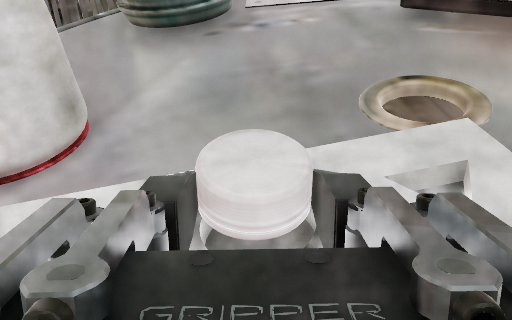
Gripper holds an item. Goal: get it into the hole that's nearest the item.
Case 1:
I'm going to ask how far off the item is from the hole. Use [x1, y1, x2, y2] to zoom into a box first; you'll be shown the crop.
[180, 120, 370, 310]
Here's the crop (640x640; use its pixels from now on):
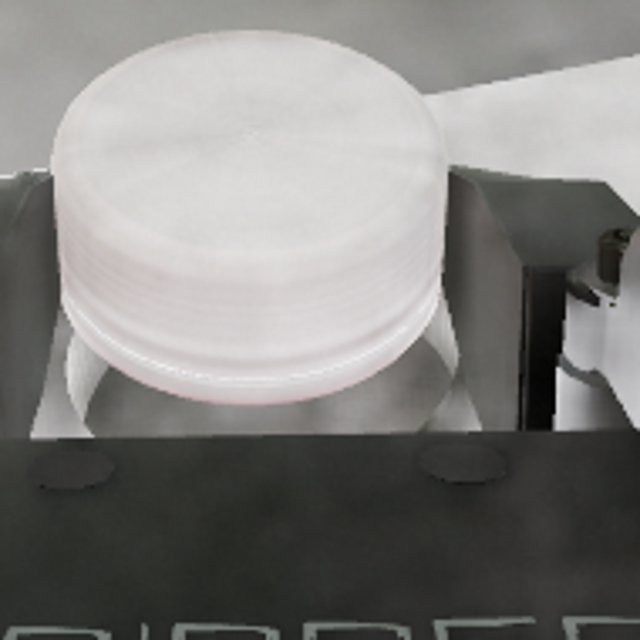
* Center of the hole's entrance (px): [261, 341]
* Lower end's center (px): [249, 263]
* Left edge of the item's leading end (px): [57, 274]
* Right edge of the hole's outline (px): [456, 317]
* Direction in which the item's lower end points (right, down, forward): [0.00, 0.78, 0.62]
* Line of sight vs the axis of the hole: 47.4 degrees
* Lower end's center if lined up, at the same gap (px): [256, 297]
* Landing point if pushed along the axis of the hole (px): [255, 306]
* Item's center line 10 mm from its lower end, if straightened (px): [241, 192]

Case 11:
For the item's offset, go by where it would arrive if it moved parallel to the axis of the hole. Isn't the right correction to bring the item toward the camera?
Yes

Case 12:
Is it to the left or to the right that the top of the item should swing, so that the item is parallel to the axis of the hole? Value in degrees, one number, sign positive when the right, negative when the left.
-5.2

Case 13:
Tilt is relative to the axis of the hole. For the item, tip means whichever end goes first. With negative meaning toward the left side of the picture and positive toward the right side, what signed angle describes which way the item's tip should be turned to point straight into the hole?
+5.2°

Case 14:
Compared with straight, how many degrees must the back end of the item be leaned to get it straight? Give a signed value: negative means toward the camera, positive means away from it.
+4.1°

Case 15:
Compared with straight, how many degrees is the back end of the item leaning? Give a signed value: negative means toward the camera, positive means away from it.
-4.1°
